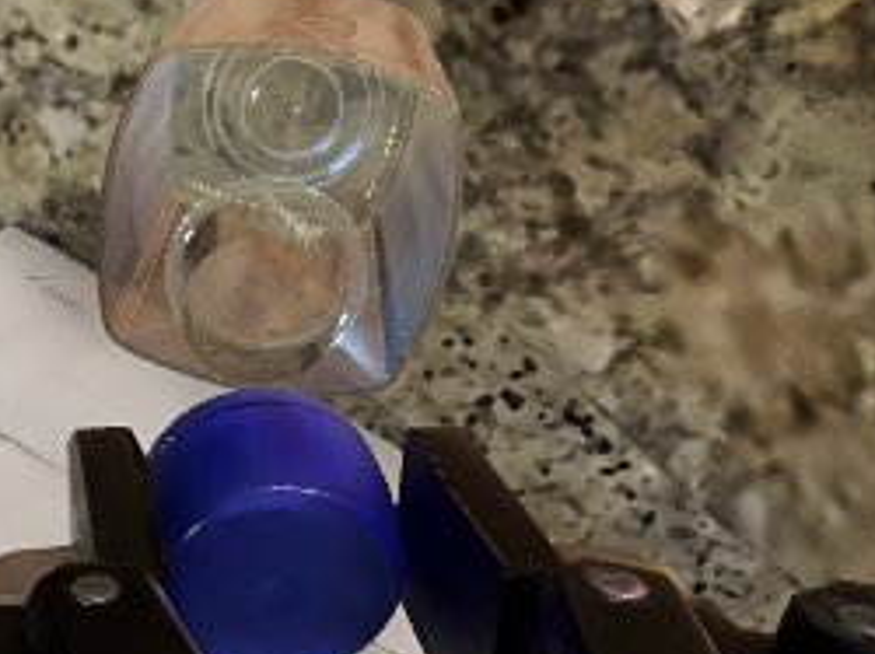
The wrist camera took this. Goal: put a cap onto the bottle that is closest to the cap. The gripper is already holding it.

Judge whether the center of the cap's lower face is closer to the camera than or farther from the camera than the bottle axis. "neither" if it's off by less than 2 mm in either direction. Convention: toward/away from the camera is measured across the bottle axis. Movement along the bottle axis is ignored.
farther

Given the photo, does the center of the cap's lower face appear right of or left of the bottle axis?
right

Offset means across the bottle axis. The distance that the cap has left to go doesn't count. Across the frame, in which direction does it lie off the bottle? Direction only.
right

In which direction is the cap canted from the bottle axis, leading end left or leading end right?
left

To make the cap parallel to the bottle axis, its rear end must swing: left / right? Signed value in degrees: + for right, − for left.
-12.0

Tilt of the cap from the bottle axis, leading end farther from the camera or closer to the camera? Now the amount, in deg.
closer, 8.7°

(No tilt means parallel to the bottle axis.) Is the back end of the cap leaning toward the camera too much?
No
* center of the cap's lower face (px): (253, 485)
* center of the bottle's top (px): (259, 313)
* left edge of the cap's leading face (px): (135, 482)
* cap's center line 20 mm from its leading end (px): (278, 584)
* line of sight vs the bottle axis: 18.2°
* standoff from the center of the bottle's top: 37 mm
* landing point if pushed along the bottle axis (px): (266, 381)
